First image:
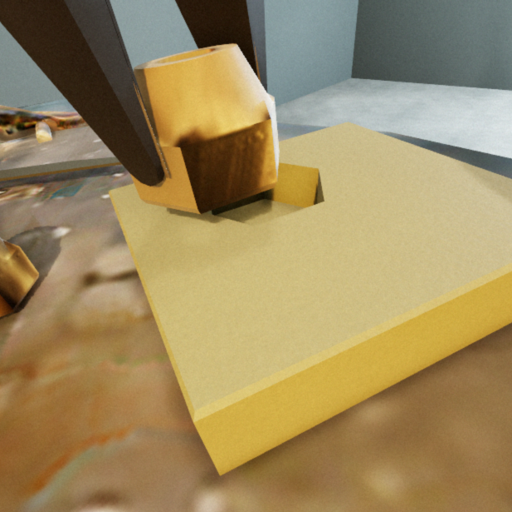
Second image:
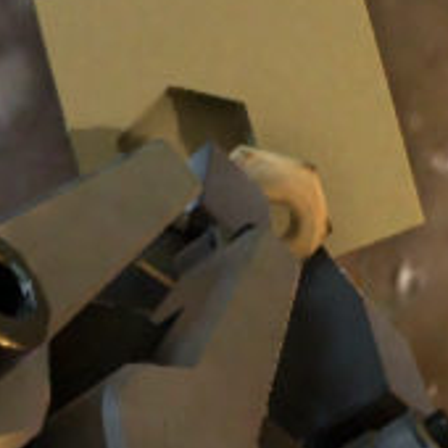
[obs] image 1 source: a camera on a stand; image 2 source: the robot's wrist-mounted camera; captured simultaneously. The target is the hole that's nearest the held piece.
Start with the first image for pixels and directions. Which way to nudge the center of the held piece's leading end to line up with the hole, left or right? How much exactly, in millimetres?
right, 9 mm
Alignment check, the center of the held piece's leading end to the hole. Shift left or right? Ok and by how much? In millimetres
right, 9 mm
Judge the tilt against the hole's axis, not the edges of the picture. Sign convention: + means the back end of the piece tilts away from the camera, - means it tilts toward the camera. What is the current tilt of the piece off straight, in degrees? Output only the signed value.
+2
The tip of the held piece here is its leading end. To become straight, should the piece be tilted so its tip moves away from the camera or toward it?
It should be tilted so its tip moves away from the camera.
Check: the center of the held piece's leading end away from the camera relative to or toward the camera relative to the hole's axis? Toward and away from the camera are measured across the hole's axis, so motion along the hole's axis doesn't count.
toward
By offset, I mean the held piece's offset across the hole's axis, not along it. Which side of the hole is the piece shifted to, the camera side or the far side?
The camera side, 13 mm.
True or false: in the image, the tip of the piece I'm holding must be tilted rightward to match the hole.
False
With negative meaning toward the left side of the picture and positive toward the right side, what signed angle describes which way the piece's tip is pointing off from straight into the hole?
+3°
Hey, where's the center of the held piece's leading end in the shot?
[214, 180]
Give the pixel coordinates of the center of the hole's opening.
[258, 187]
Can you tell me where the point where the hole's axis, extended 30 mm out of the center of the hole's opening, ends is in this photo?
[242, 12]
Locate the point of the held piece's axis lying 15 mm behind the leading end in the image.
[191, 82]
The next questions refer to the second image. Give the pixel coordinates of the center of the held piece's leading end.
[257, 207]
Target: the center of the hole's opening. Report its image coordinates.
[191, 158]
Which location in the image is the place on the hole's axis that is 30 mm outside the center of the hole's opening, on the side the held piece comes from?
[212, 173]
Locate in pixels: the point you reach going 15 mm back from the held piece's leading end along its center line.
[271, 223]
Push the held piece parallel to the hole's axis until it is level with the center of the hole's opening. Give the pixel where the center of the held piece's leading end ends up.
[249, 201]
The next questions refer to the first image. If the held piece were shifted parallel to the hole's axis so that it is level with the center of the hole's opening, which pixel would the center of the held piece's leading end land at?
[222, 222]
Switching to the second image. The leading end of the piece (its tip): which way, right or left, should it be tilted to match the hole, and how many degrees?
Left, 2°
